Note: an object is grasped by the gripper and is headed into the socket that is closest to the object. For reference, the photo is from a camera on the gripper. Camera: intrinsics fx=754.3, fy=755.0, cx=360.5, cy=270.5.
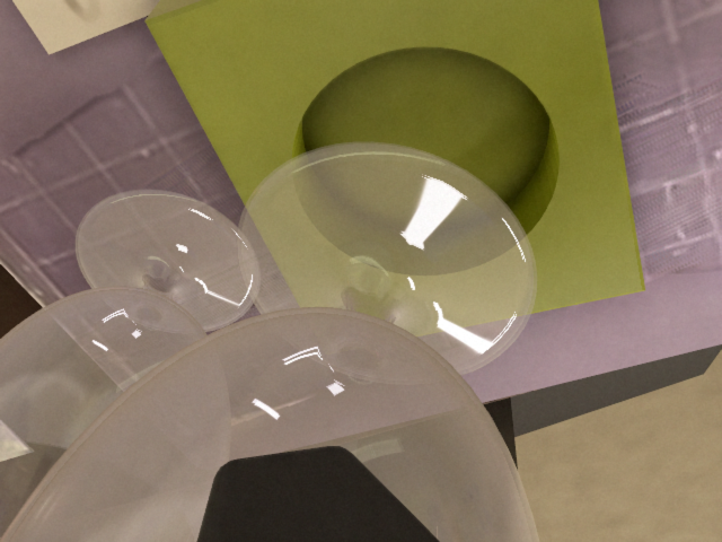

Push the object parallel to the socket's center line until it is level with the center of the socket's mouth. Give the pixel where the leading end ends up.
(391, 160)
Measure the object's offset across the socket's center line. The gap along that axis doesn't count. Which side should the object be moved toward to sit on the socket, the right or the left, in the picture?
right
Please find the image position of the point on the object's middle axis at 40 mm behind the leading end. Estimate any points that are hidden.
(340, 411)
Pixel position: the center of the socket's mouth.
(423, 174)
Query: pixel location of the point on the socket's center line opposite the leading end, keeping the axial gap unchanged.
(421, 290)
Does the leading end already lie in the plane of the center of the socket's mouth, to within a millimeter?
No
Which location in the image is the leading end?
(382, 275)
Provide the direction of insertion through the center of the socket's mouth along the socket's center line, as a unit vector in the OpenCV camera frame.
[0.07, -0.64, 0.77]
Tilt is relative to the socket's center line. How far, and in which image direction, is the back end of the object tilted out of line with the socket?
7.9° to the left
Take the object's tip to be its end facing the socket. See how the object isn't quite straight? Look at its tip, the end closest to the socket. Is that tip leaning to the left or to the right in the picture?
Right
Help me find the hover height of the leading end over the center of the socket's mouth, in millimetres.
48.4 mm
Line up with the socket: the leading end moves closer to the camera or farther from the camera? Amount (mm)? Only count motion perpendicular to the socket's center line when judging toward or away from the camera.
Farther, 4.0 mm
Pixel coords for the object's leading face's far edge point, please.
(378, 379)
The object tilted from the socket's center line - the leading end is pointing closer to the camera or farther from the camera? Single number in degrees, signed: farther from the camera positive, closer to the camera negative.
+1.2
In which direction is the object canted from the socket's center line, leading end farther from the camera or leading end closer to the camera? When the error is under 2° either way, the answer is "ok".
ok
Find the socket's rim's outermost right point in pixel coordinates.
(557, 179)
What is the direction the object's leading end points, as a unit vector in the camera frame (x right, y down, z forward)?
[0.21, -0.61, 0.77]
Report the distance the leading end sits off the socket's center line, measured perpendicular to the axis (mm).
9.8 mm
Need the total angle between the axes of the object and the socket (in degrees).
8.0°
